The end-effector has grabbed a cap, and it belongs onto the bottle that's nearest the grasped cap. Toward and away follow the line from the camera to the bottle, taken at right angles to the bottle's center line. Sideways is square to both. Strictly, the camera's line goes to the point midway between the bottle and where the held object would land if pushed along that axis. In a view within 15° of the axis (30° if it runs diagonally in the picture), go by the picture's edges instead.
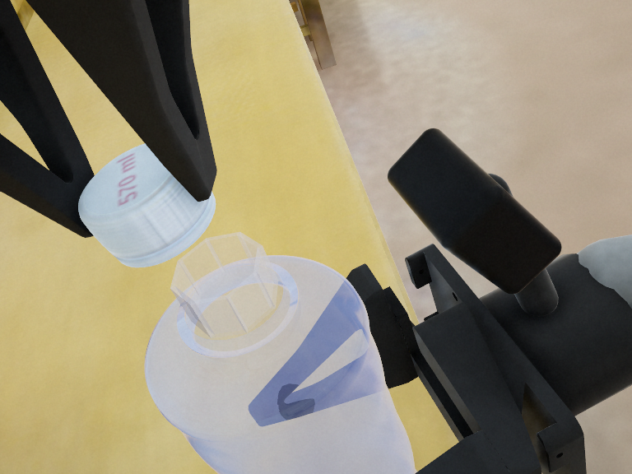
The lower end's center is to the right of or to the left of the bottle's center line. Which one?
Left
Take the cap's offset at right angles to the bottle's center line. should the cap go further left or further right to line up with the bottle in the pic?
further right
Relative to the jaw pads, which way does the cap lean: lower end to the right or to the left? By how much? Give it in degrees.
0.4 deg right
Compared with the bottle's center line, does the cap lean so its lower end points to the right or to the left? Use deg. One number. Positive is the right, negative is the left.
5.4
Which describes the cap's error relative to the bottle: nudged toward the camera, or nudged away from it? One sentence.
It's nudged away from the camera.
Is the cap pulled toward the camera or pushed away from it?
pushed
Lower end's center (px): (165, 225)
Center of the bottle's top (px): (216, 266)
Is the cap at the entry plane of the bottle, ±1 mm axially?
No
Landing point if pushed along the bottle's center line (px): (180, 250)
